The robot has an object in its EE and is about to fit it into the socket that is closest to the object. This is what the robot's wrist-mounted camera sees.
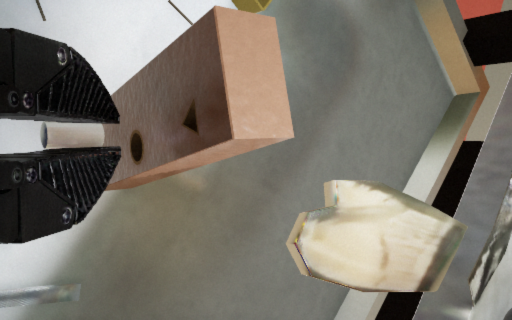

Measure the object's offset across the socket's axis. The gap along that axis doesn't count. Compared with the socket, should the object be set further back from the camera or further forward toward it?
Further back
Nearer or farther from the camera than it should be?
nearer
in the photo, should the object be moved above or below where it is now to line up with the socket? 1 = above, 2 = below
2
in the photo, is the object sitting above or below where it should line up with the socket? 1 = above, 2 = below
1
